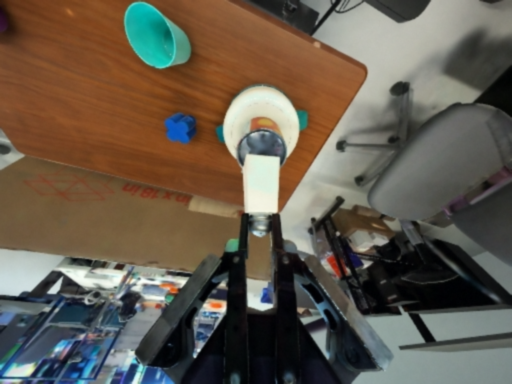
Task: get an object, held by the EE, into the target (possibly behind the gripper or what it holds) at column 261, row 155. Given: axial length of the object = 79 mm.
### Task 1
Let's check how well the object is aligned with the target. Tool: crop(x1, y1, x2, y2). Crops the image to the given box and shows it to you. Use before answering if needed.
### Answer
crop(160, 70, 360, 270)
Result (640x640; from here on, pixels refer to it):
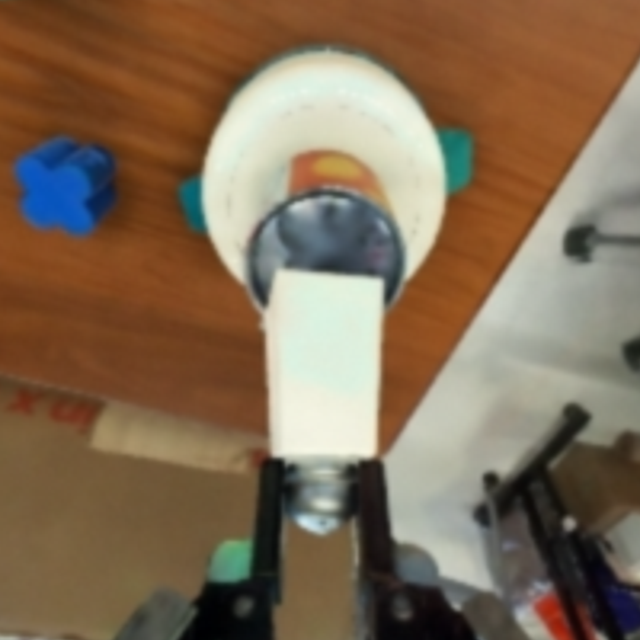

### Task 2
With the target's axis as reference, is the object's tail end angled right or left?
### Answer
left

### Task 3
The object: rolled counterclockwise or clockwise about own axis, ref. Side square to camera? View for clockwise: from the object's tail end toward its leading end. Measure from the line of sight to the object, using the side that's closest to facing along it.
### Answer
clockwise

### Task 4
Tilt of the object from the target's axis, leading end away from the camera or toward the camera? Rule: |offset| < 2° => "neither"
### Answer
toward

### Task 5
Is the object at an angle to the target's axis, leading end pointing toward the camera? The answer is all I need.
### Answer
yes

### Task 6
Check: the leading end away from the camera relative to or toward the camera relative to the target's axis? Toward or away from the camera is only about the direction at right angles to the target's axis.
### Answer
toward

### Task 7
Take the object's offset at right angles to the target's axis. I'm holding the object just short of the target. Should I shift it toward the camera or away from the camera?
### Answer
I should shift it away from the camera.

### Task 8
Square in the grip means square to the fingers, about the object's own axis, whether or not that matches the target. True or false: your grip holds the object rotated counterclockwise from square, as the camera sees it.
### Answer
False

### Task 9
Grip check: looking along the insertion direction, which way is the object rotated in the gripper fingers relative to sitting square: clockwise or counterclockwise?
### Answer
Clockwise
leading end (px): (320, 296)
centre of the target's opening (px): (324, 272)
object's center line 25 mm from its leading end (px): (320, 364)
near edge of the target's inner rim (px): (321, 197)
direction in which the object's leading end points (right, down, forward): [0.00, -0.96, 0.27]
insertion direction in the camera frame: [0.01, -0.64, 0.77]

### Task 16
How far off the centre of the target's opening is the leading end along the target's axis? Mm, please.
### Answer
Hard to tell from this far: roughly 21 to 42 mm. A closer look would settle it.
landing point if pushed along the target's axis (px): (319, 266)
